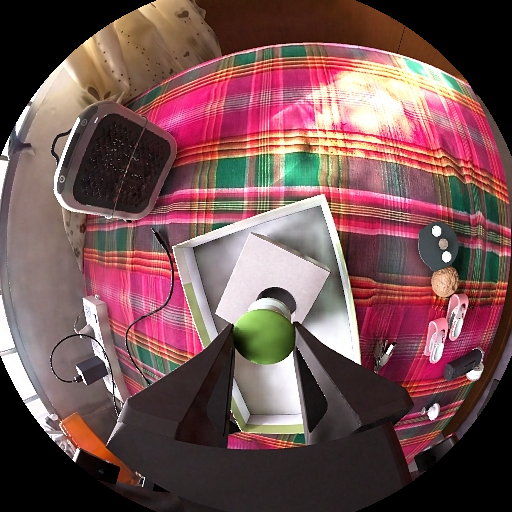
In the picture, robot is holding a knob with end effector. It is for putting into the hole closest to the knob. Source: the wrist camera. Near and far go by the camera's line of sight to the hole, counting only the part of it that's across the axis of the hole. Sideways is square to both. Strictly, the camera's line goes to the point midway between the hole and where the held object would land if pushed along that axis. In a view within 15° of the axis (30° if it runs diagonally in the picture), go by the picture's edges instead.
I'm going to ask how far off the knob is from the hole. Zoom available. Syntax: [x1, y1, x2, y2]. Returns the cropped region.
[230, 270, 330, 370]
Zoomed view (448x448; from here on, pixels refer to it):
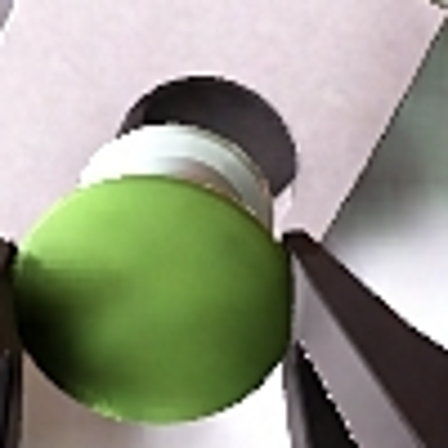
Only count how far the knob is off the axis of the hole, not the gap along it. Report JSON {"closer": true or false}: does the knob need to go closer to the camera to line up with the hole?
{"closer": true}
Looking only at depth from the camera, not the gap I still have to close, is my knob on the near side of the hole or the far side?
It's on the far side.
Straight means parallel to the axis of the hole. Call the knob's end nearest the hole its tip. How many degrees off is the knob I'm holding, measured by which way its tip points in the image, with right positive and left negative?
-7.1°
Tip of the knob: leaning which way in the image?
Left
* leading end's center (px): [173, 217]
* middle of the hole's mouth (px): [203, 167]
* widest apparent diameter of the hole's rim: 188 px
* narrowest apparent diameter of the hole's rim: 175 px
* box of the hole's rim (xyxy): [112, 75, 298, 253]
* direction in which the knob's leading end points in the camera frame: [0.15, -0.07, 0.99]
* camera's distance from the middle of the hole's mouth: 15.0 cm
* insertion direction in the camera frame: [0.28, -0.05, 0.96]
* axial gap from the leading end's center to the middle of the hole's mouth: 19.4 mm
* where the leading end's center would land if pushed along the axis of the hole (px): [197, 178]
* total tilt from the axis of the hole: 7.6°
